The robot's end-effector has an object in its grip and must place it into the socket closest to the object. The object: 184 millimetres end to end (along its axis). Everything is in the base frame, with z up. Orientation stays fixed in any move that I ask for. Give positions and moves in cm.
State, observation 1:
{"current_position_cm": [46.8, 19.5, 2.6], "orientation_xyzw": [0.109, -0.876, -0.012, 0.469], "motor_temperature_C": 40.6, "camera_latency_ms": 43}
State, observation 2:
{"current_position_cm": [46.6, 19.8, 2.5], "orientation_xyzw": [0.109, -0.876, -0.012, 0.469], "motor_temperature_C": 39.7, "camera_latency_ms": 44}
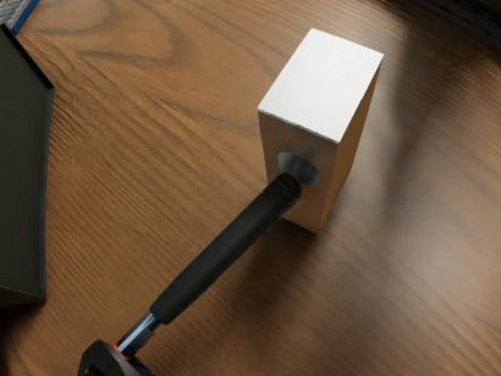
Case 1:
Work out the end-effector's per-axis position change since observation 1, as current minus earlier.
[-0.2, 0.3, -0.1]

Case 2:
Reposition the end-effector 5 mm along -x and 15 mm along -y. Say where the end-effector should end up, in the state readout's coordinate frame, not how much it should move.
[46.1, 18.3, 2.5]
